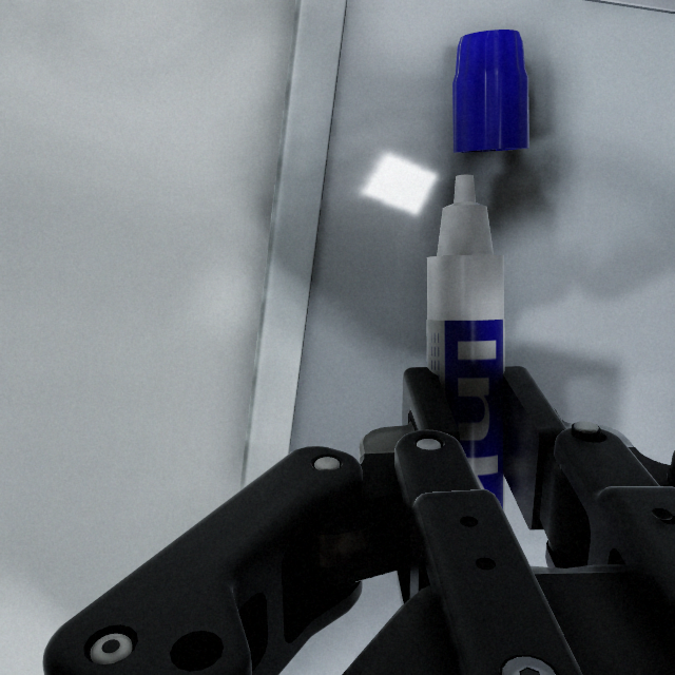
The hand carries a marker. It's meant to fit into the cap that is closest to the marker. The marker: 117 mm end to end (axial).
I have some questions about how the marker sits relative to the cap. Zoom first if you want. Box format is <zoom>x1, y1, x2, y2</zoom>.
<zoom>350, 60, 580, 290</zoom>
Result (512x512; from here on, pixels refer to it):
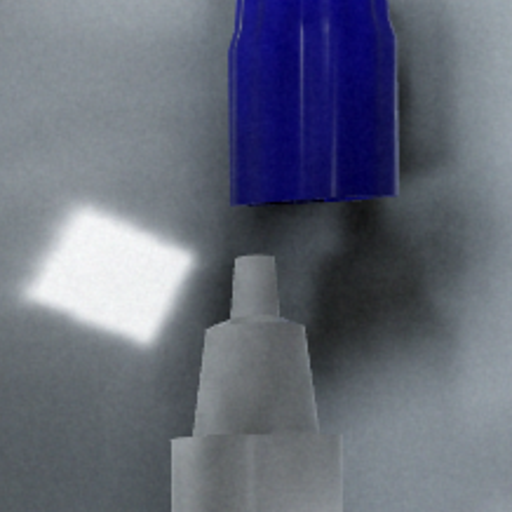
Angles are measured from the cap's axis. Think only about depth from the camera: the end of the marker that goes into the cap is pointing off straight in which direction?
Away from the camera
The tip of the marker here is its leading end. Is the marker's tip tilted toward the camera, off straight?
No.
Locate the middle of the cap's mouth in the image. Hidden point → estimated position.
(313, 200)
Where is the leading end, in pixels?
(254, 258)
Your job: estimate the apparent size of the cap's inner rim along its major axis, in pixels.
137 px
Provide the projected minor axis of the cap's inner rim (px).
4 px
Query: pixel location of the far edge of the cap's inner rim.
(312, 202)
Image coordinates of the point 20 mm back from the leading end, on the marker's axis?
(255, 453)
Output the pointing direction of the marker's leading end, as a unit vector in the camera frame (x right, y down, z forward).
[-0.01, -1.00, -0.06]
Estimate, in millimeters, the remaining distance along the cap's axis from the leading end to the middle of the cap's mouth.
6 mm
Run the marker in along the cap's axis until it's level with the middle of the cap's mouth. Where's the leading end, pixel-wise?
(254, 200)
